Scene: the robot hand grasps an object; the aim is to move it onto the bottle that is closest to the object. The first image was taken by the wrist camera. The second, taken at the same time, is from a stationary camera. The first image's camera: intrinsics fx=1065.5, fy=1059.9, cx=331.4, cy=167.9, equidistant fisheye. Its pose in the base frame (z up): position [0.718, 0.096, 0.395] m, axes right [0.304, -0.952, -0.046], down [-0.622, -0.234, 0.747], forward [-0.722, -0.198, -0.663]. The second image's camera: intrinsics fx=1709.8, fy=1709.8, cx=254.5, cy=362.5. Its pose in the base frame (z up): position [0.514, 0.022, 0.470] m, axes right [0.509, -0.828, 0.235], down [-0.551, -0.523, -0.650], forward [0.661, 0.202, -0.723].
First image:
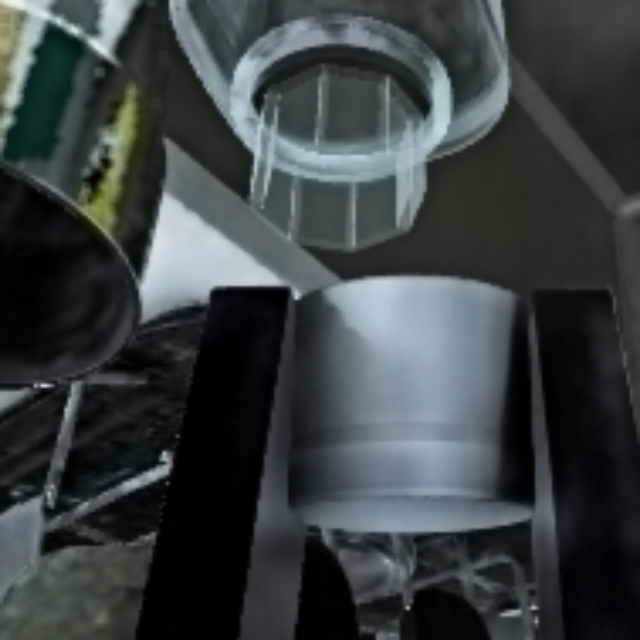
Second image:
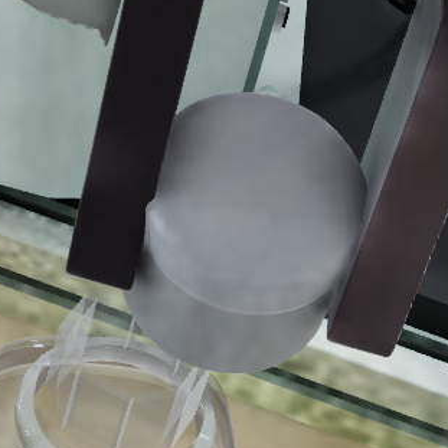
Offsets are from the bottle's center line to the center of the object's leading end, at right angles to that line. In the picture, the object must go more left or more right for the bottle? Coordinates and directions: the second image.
More left

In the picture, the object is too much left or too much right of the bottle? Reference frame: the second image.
Too much right

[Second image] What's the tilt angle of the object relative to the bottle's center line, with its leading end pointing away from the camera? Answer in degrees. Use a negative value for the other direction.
15

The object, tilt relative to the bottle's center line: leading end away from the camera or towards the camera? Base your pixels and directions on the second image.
away

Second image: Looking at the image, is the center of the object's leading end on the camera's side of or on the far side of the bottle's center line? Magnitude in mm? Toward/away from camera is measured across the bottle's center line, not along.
camera's side, 0.5 mm
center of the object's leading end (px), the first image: [408, 317]
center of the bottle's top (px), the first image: [335, 199]
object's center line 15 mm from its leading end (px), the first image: [409, 475]
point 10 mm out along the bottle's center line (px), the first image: [331, 279]
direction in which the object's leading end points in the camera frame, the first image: [0.02, -0.89, 0.45]
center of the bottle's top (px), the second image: [137, 342]
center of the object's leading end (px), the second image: [225, 280]
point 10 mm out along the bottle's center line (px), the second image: [153, 282]
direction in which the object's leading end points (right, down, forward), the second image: [-0.19, 0.45, 0.87]
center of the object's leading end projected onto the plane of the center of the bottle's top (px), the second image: [197, 363]
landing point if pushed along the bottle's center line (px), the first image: [409, 202]
